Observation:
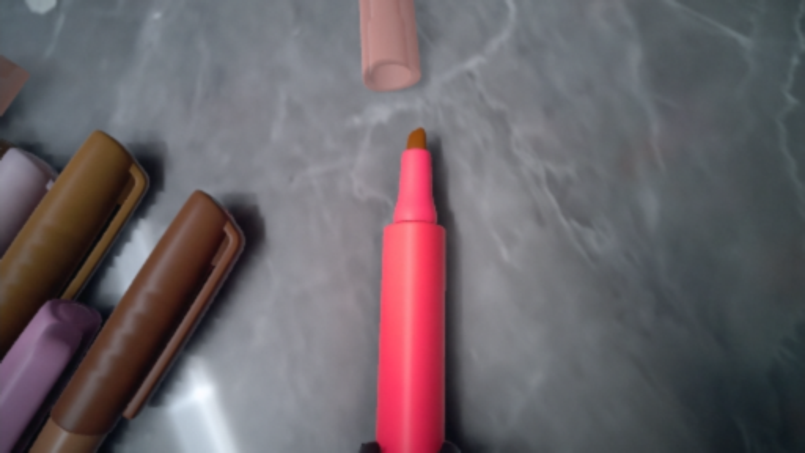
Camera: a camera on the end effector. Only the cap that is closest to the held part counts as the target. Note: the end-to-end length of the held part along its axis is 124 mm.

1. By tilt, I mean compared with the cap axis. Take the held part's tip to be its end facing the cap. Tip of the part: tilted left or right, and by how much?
Right by 5.5°
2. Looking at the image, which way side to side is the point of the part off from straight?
Right
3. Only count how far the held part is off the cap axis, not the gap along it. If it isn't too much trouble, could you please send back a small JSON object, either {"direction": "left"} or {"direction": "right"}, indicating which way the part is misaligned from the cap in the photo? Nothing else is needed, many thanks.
{"direction": "right"}
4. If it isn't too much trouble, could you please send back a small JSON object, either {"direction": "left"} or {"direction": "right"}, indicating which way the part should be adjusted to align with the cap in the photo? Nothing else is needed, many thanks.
{"direction": "left"}
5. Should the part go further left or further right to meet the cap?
left
